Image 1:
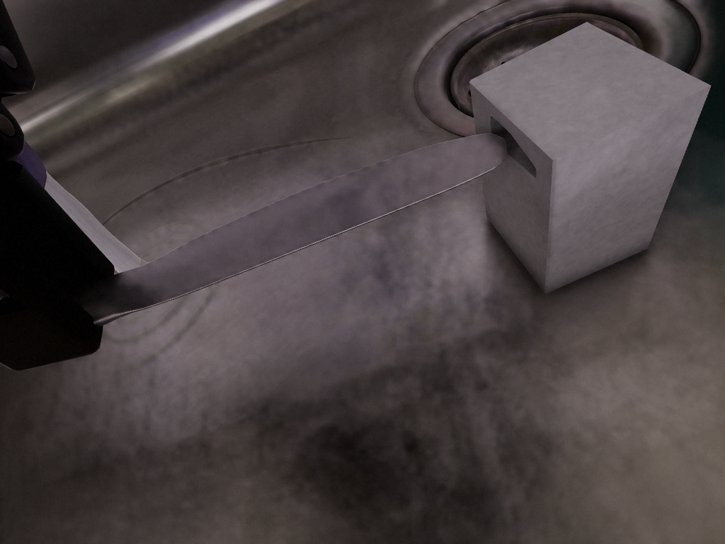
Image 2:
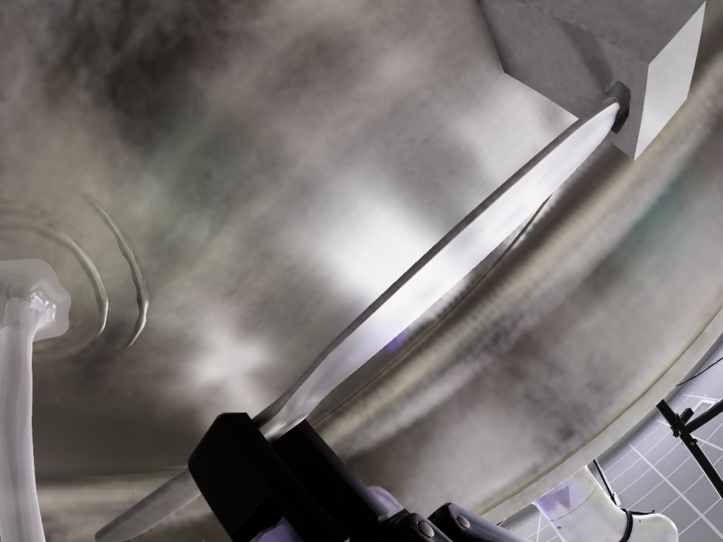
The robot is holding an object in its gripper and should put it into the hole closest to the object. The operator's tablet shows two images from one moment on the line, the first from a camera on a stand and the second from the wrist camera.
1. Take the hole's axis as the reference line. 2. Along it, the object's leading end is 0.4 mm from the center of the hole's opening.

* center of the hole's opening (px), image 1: (511, 147)
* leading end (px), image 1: (506, 141)
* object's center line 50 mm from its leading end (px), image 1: (304, 221)
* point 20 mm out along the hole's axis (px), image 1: (431, 186)
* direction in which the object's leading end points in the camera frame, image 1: [0.93, -0.35, -0.10]
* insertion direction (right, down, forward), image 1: [0.90, -0.42, -0.08]
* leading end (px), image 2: (618, 106)
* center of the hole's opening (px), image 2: (616, 108)
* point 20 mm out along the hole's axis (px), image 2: (565, 161)
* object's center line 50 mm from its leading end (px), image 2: (470, 254)
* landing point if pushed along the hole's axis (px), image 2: (619, 105)
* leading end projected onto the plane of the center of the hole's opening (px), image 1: (507, 140)
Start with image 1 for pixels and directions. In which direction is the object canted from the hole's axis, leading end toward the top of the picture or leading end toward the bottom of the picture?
down
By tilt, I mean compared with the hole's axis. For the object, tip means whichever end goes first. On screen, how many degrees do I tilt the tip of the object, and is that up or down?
4°, up
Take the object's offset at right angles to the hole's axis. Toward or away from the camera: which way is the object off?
Away from the camera
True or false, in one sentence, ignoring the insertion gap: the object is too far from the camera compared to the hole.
True, it is too far from the camera.
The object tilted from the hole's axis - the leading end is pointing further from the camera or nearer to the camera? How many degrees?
nearer, 1°
